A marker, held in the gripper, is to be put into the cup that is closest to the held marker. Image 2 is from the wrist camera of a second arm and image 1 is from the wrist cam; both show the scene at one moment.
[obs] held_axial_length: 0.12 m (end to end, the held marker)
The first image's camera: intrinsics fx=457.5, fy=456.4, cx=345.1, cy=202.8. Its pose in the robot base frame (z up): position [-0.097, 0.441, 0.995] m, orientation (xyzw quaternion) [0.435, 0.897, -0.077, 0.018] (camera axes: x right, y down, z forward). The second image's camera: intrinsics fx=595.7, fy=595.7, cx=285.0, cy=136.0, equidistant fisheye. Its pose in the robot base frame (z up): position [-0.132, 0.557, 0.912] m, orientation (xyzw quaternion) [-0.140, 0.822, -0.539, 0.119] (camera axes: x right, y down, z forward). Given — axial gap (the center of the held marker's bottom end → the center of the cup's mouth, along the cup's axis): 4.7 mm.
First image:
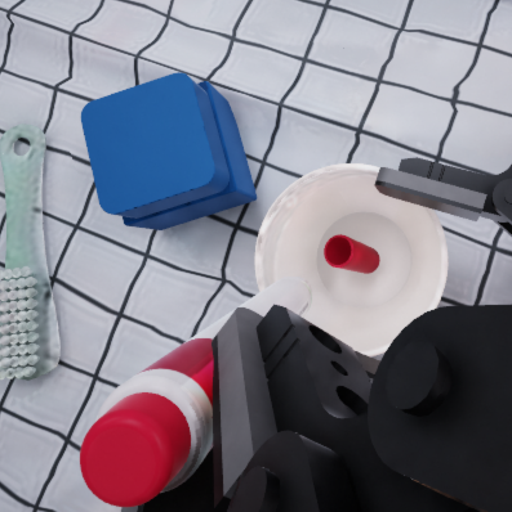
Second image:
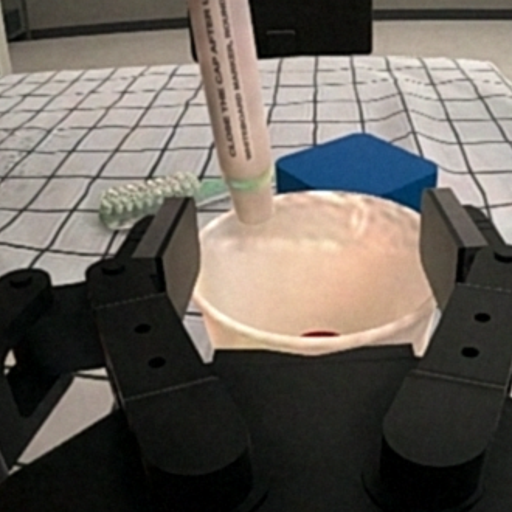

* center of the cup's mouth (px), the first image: (348, 258)
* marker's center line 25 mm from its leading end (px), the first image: (284, 304)
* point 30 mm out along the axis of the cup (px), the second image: (315, 155)
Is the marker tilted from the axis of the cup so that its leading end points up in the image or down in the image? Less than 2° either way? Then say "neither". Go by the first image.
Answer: up
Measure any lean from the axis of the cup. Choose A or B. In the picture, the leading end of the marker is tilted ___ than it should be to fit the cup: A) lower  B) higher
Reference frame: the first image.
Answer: B
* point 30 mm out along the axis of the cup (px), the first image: (340, 257)
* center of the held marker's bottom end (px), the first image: (297, 291)
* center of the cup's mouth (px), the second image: (317, 253)
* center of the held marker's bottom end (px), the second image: (255, 214)
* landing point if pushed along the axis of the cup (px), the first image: (299, 290)
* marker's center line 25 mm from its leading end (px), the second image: (241, 139)
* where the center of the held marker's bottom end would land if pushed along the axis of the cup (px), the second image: (256, 228)
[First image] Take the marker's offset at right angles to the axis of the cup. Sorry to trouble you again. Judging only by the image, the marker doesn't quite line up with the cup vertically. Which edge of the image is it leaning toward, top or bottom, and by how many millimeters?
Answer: Bottom, 12 mm
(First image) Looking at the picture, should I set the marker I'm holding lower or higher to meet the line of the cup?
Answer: higher
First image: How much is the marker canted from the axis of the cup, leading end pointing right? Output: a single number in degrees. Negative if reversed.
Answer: -2.0
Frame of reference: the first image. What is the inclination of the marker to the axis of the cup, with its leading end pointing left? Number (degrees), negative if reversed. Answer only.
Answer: 2.0
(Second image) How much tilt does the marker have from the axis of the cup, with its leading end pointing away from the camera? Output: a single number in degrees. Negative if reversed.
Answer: 3.4
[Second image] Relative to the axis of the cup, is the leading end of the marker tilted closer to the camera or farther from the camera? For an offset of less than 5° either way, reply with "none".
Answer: none
